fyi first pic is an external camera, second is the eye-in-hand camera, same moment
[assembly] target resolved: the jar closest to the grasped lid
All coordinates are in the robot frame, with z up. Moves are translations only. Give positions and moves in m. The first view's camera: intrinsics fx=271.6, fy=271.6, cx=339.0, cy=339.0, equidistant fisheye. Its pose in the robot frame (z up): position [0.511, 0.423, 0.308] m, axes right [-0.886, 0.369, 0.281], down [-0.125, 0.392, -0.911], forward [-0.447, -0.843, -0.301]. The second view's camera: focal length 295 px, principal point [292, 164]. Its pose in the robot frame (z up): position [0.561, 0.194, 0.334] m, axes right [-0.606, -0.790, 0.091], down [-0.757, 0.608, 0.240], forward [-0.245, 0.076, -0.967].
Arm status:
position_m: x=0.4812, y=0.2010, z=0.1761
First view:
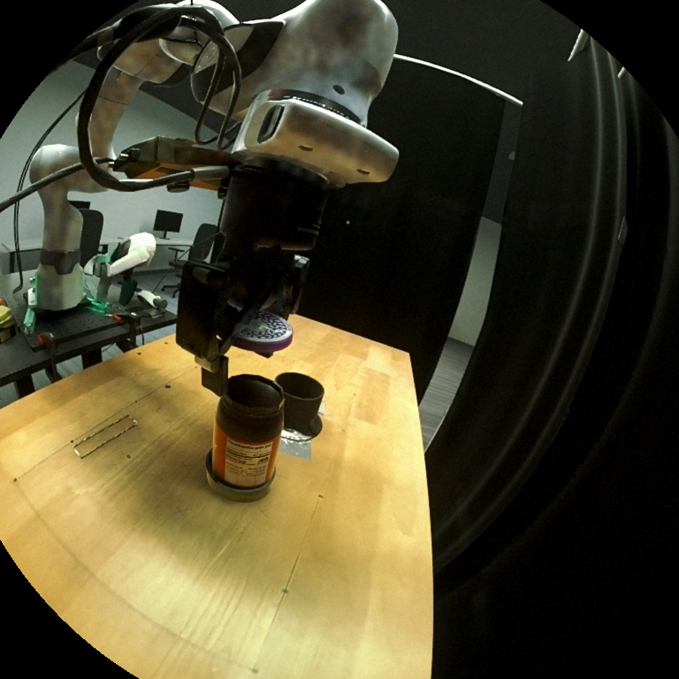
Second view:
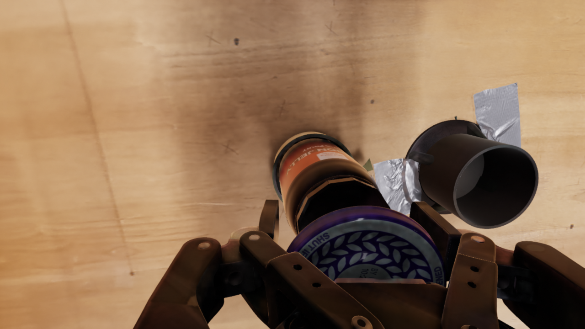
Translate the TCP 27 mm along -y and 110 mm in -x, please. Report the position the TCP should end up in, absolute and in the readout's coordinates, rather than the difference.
x=0.3712, y=0.1740, z=0.1761
